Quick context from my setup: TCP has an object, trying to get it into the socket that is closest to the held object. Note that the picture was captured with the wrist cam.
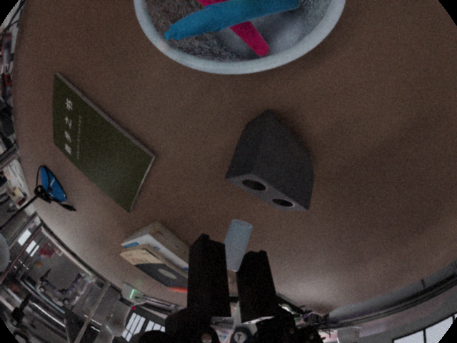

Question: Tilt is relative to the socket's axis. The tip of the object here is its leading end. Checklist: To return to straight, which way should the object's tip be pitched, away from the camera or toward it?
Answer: The tip should be pitched 6° toward the camera.
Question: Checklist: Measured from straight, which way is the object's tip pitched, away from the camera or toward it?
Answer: The tip is pitched 6° away from the camera.
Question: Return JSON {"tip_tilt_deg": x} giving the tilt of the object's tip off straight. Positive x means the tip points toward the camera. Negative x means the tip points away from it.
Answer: {"tip_tilt_deg": -6}
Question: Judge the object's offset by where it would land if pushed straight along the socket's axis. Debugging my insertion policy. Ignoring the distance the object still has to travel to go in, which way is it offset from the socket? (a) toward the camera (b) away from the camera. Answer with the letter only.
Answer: b
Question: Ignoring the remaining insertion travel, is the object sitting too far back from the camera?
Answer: Yes.
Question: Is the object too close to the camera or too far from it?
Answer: Too far
